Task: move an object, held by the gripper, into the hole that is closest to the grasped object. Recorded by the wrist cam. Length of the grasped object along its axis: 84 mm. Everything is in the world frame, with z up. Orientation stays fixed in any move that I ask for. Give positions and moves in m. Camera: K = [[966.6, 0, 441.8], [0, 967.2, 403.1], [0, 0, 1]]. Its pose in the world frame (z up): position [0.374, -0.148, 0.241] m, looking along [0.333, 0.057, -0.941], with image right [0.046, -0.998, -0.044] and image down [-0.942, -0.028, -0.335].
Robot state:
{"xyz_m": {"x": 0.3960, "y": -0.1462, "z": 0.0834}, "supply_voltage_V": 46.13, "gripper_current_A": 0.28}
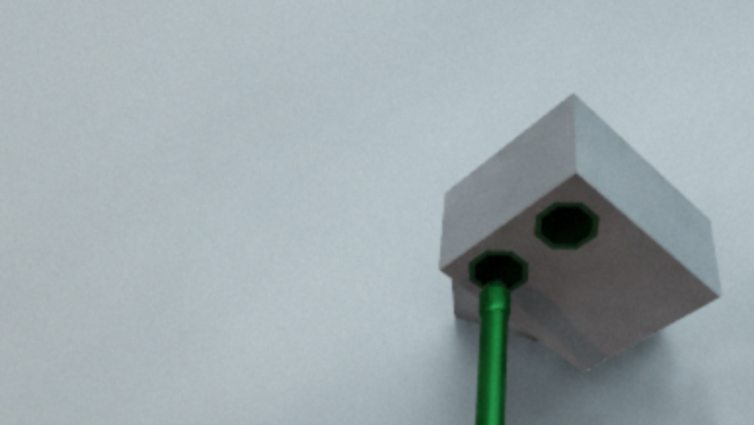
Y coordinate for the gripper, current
-0.1462
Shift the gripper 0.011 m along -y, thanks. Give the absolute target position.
{"x": 0.3960, "y": -0.1572, "z": 0.0834}
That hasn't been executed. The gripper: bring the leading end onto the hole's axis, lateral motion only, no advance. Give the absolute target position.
{"x": 0.3955, "y": -0.1467, "z": 0.0818}
